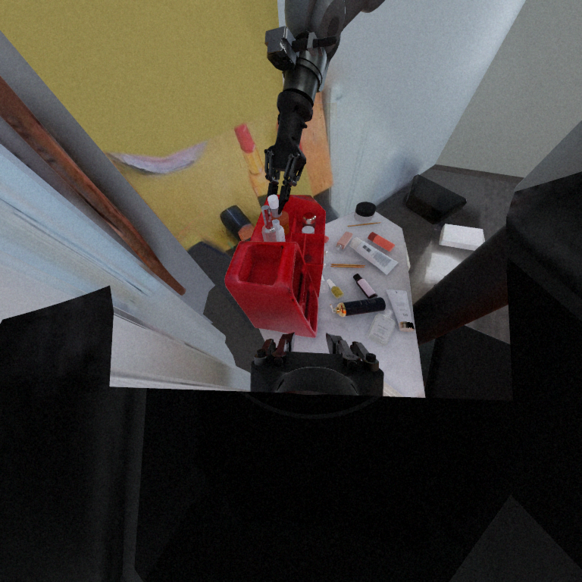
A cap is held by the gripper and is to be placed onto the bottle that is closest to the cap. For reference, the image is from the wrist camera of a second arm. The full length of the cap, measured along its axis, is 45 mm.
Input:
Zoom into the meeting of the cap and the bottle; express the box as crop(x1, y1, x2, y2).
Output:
crop(230, 160, 330, 260)
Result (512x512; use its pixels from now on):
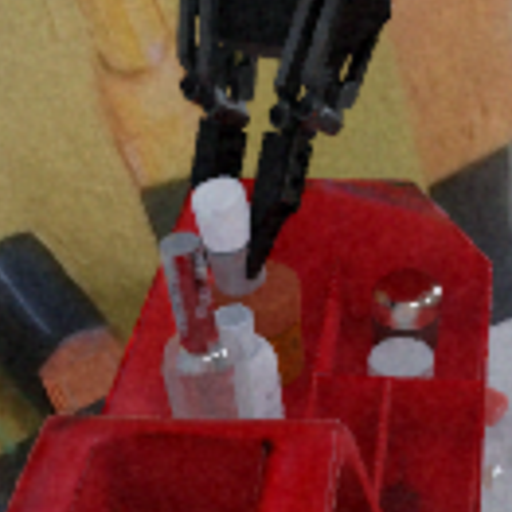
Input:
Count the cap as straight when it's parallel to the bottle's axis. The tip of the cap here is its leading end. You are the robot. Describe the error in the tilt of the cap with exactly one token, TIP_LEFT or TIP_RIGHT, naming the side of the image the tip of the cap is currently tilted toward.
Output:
TIP_RIGHT
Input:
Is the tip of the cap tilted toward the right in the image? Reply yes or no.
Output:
yes
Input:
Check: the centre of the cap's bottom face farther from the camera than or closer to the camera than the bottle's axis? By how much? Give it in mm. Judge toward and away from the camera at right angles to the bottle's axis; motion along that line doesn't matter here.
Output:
Hard to tell from this view: probably between 3 mm closer and 11 mm farther. I'd look again from closer, or from another side.
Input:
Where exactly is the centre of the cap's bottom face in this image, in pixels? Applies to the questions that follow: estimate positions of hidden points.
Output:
(241, 280)
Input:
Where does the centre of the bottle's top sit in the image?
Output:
(232, 316)
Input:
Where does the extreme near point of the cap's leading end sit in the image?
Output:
(244, 296)
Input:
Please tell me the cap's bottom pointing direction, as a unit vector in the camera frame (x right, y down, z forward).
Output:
[0.18, 0.47, 0.86]
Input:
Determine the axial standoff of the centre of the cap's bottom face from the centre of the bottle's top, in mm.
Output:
16
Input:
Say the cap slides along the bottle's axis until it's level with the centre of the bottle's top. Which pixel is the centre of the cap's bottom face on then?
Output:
(245, 308)
